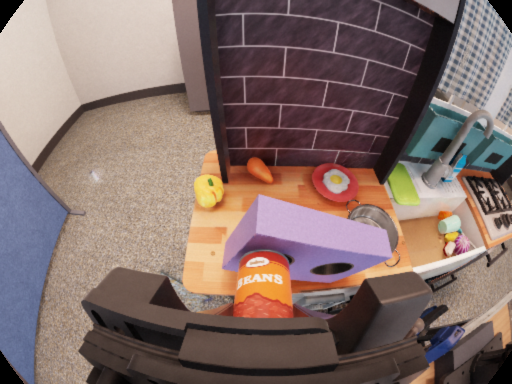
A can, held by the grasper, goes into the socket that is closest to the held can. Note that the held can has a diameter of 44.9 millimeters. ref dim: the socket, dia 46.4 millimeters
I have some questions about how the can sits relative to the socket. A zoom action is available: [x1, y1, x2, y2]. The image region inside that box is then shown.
[190, 210, 310, 330]
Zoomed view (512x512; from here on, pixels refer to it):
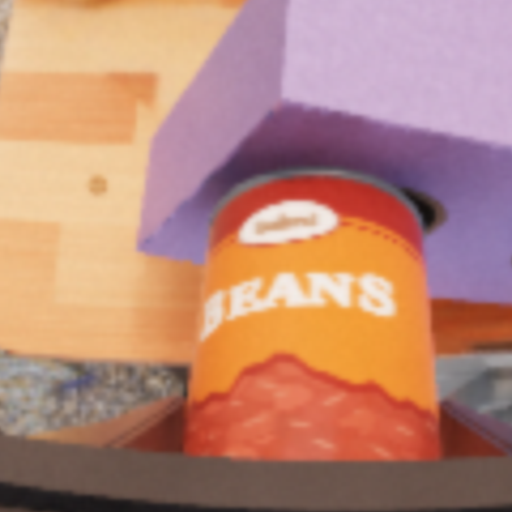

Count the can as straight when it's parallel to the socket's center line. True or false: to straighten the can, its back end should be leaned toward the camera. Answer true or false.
false

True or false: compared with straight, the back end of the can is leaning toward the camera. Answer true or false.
true

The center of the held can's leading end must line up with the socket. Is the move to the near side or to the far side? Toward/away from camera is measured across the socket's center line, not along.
Far side

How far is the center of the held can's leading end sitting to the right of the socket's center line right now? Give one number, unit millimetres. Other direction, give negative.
-4

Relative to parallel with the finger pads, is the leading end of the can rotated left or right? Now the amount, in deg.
Right, 0.1°

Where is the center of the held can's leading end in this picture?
(315, 237)

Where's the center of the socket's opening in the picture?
(333, 217)

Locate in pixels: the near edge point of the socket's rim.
(336, 182)

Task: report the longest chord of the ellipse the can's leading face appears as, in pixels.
216 px

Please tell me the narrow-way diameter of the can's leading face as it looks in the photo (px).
135 px

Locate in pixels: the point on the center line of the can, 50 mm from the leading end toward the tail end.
(311, 452)

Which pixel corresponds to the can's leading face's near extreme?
(317, 163)

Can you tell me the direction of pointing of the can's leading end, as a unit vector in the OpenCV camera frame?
[0.04, -0.50, 0.86]

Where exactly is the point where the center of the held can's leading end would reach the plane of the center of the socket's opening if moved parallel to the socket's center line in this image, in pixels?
(318, 194)
